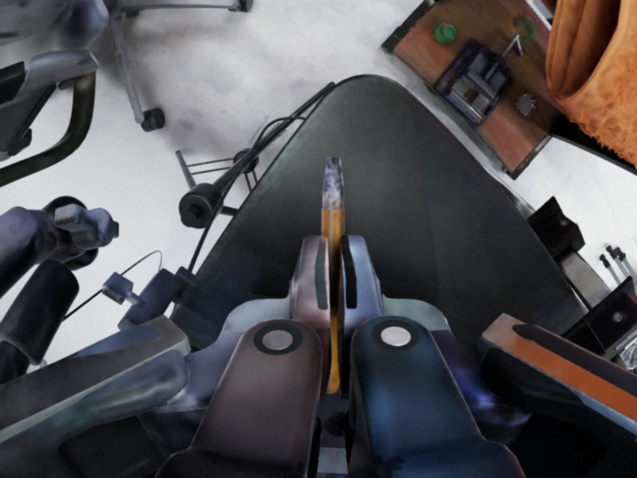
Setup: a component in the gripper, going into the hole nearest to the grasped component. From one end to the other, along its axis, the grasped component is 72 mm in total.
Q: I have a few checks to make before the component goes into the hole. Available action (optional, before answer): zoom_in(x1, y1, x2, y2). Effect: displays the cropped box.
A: zoom_in(250, 300, 420, 470)
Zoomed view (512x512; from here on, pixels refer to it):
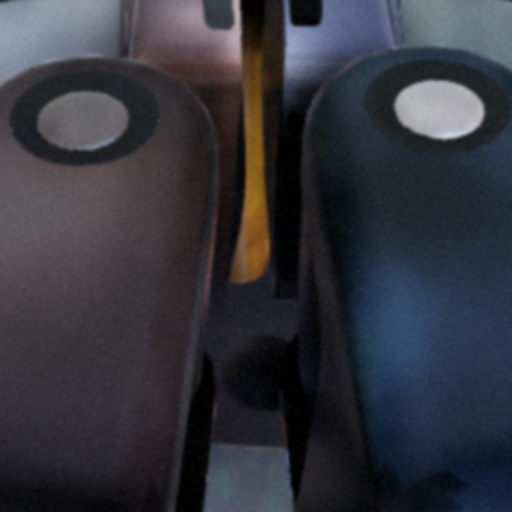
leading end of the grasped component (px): [239, 269]
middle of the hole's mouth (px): [265, 372]
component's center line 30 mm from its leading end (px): [245, 34]
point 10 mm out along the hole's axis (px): [280, 329]
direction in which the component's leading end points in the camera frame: [0.00, 0.97, 0.26]
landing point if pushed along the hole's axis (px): [228, 311]
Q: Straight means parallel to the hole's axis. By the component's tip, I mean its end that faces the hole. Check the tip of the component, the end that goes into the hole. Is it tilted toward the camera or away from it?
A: Toward the camera
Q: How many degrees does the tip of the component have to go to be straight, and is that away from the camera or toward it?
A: 12°, away from the camera
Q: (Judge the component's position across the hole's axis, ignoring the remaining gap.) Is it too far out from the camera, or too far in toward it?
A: Too far out from the camera, 6.7 mm.
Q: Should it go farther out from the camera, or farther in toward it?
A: Farther in toward the camera, 6.7 mm.
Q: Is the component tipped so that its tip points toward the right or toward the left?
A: Its tip points toward the right.
